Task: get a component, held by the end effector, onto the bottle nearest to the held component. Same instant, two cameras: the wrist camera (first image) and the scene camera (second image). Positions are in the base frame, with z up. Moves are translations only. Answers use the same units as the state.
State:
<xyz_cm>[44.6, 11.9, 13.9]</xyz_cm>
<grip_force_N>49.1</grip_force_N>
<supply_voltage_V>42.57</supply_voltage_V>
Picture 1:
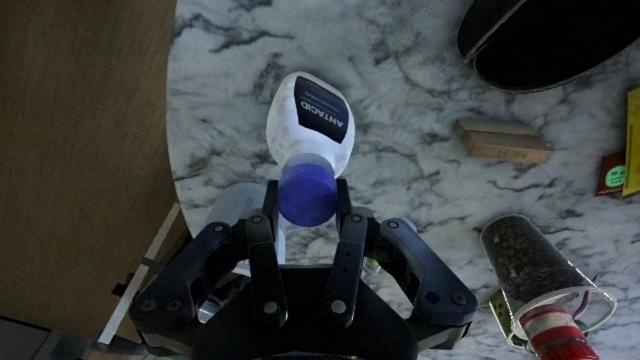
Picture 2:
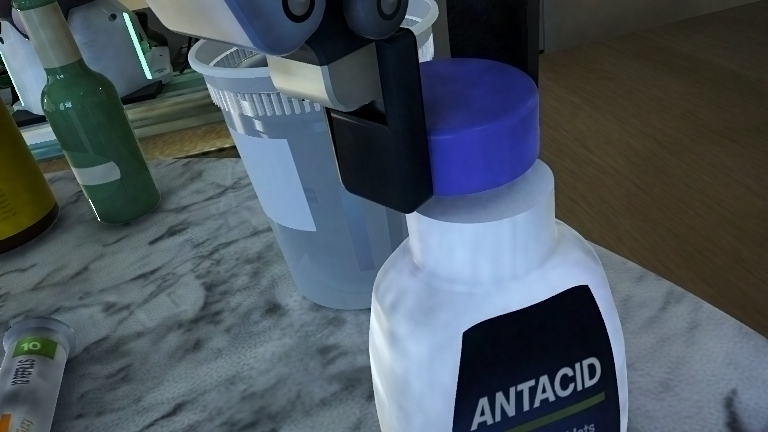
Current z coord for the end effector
13.9

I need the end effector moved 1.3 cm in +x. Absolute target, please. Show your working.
Now at [44.6, 11.9, 13.9]
Move by [1.3, 0.0, 0.0]
x: 44.6 + 1.3 = 45.9
y: 11.9 + 0.0 = 11.9
z: 13.9 + 0.0 = 13.9
=> [45.9, 11.9, 13.9]

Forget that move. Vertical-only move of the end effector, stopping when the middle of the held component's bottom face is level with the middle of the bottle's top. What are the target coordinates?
[44.6, 11.9, 13.2]
